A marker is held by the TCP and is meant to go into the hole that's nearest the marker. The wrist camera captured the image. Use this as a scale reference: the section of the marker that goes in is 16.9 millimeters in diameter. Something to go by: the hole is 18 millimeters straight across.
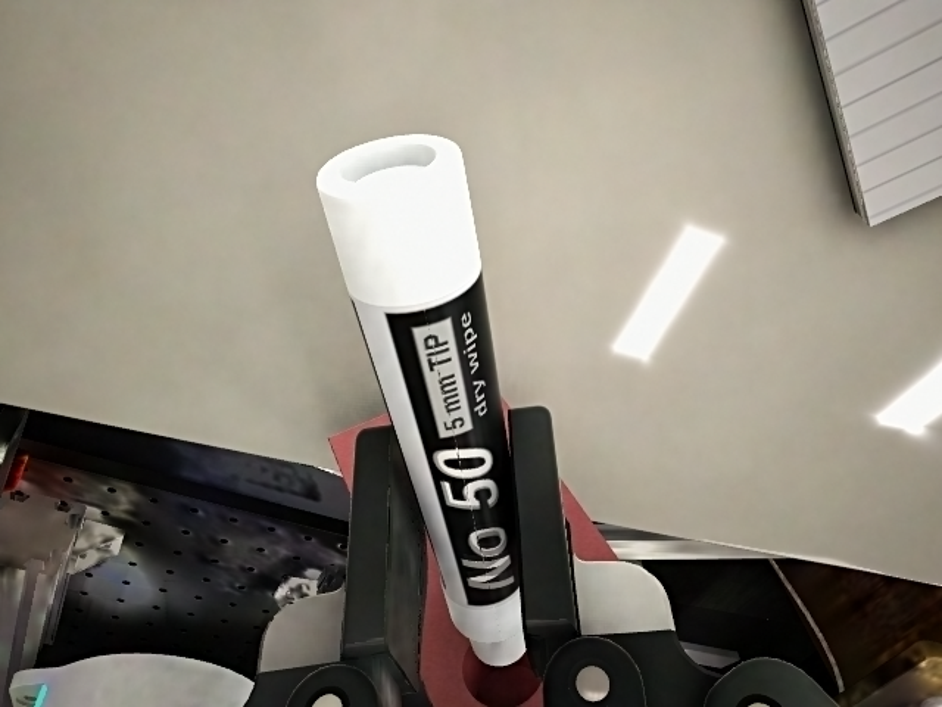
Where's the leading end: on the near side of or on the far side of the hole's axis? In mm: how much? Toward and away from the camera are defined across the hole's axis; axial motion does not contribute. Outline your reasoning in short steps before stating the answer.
Leading end at x=500, y=638, hole at x=503, y=666
Gap along the axis ≈ 10.5 mm
Pushed straight in, it lands at x=506, y=662
Its miss has a component of 2.3 px to the far side
Scale that way ≈ 4.48 px/mm
Offset = 2.3 / 4.48 = 0.5 mm
So: 0.5 mm to the far side
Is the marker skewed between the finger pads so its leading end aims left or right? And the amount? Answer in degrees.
1° right
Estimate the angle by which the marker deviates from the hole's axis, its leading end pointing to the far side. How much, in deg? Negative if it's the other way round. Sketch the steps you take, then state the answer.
If it were straight, the marker would be seen about 28° from end-on
It's seen about 32° from end-on
Its rear end leans 32 - 28 = 4° to the far side, so its leading end points to the near side
So: -4
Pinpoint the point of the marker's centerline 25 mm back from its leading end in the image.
x=482, y=564
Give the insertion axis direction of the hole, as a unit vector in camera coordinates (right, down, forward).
[0.15, 0.75, 0.64]
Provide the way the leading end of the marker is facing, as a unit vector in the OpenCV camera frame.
[0.15, 0.79, 0.59]
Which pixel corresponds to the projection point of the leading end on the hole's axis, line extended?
x=496, y=642
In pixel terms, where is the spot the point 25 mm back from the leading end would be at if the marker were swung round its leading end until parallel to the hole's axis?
x=483, y=572
